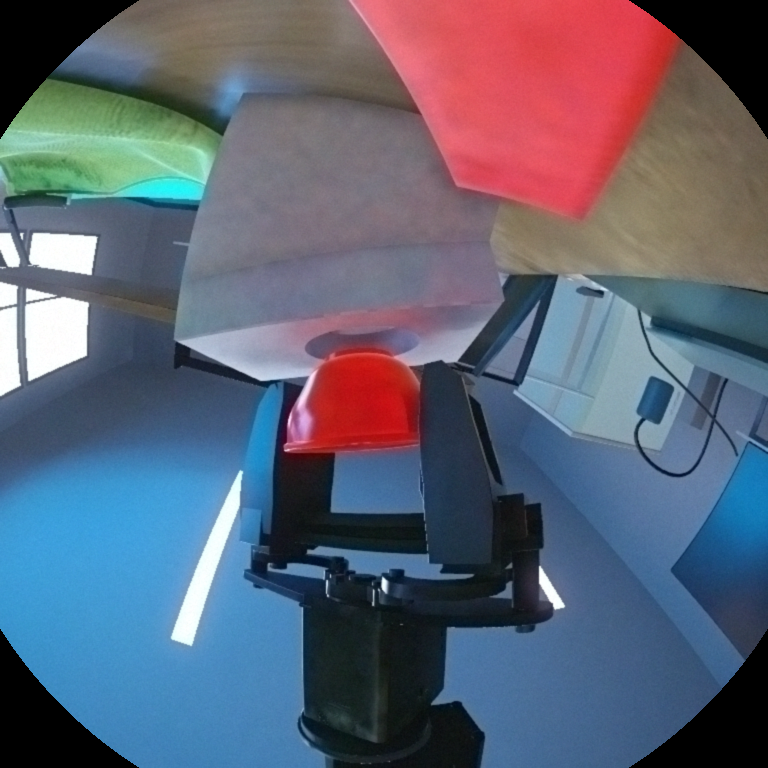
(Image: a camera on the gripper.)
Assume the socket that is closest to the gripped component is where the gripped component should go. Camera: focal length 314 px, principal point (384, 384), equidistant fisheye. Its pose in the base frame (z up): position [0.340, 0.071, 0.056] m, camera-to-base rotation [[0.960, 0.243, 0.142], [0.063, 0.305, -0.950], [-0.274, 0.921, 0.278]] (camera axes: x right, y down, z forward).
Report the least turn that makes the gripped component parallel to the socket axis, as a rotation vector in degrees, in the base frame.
[3, 0, -1]
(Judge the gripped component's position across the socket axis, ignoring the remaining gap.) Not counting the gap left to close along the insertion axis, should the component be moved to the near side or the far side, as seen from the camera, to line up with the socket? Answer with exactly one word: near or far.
far
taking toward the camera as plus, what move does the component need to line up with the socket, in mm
-6.8 mm
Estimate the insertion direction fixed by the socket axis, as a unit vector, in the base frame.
[-0.30, -0.47, -0.83]
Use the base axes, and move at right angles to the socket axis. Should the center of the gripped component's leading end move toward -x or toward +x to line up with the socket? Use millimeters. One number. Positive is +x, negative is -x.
2.3
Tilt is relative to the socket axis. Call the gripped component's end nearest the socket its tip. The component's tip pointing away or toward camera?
away
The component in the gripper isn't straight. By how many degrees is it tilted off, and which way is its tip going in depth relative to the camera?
4°, tip away from the camera
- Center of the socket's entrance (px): (362, 346)
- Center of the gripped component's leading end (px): (359, 360)
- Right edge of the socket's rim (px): (419, 342)
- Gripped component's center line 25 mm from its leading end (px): (364, 441)
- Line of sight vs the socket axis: 73°
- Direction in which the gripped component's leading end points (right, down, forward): [-0.08, -0.97, 0.24]
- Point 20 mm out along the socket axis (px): (367, 406)
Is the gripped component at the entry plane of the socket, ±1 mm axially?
No
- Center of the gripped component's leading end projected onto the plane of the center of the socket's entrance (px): (357, 340)
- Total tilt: 4°
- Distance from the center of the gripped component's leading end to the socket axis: 7.0 mm
